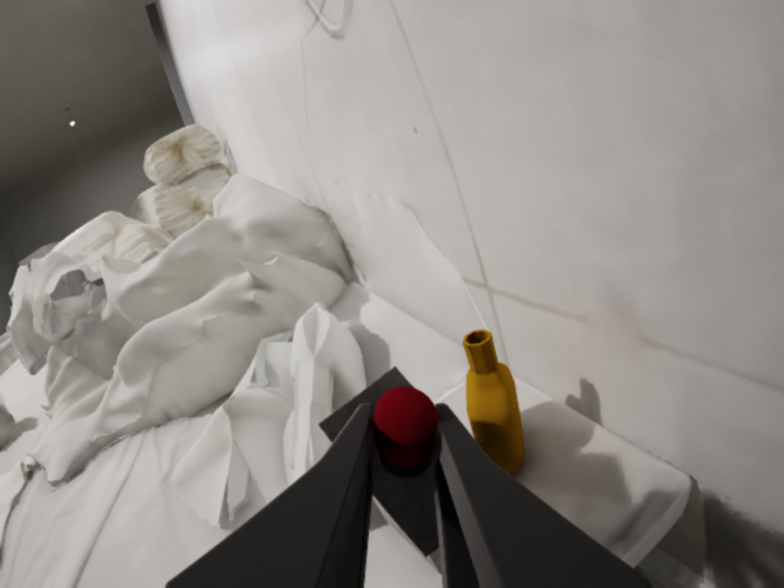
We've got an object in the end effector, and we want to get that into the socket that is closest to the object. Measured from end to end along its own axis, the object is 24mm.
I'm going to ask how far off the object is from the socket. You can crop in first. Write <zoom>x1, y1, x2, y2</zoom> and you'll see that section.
<zoom>350, 390, 480, 520</zoom>
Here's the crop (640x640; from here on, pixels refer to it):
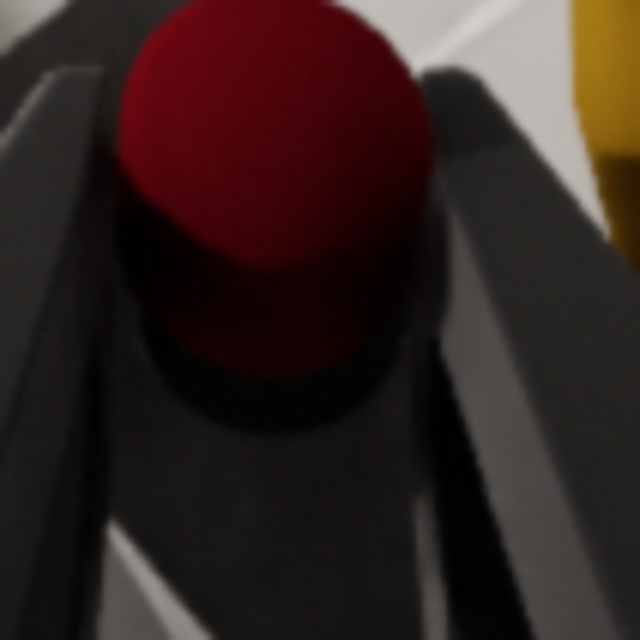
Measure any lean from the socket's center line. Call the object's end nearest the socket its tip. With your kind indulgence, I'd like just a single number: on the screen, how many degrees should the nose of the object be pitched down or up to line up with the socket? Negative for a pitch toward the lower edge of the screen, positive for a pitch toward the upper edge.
+3°
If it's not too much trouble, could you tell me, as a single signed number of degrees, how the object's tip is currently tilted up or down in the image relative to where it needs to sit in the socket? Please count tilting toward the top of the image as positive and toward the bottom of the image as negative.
-3°
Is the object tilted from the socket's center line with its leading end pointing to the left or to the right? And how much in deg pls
8° left
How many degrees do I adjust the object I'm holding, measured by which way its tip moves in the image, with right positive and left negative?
8°
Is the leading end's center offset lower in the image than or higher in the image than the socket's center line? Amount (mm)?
1.3 mm higher
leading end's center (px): (262, 232)
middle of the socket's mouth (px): (263, 296)
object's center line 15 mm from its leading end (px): (292, 169)
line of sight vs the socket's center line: 8°
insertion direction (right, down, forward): [0.06, 0.50, 0.86]
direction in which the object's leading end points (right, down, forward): [-0.08, 0.55, 0.83]
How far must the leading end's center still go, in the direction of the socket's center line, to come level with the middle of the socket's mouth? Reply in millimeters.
Can't tell exactly when looking along the axis: roughly 12 to 26 mm. A look from the side would settle it.
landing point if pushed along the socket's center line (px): (270, 277)
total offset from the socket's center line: 1.4 mm
